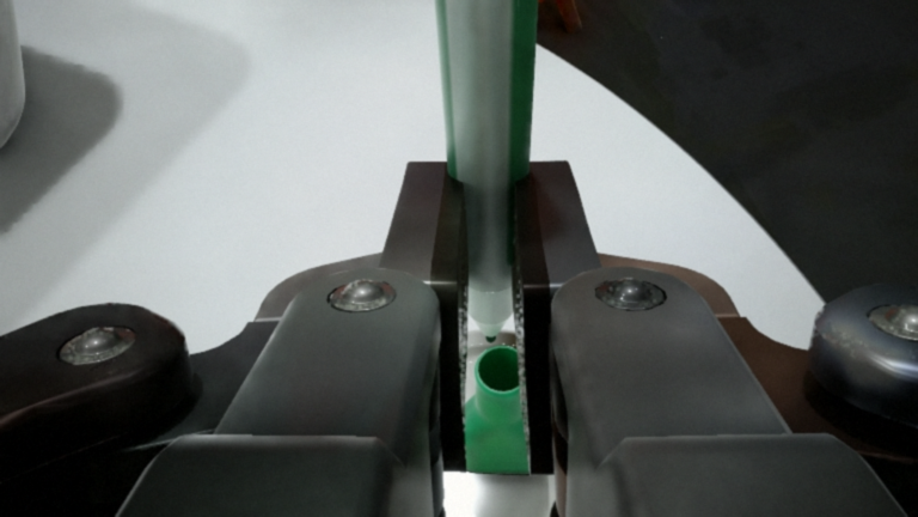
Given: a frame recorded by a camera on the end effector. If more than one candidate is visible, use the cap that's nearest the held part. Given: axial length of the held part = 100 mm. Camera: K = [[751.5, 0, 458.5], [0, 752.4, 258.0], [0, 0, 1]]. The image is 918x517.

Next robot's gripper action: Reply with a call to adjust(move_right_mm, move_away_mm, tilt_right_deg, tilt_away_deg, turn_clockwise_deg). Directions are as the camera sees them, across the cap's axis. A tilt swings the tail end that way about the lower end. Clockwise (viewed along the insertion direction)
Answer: adjust(2.2, 2.2, 0, 1, 0)
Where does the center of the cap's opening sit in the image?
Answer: [502, 369]
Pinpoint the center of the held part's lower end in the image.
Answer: [490, 343]
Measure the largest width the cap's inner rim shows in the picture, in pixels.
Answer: 49
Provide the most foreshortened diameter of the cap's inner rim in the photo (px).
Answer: 43
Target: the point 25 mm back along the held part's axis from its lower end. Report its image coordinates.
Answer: [489, 263]
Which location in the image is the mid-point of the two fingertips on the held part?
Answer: [489, 234]
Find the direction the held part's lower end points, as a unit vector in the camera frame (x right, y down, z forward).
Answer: [0.04, 0.57, 0.82]
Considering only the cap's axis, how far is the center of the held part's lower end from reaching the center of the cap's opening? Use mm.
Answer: 14.1 mm
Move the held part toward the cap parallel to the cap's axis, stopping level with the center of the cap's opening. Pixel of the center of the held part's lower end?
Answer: [491, 379]
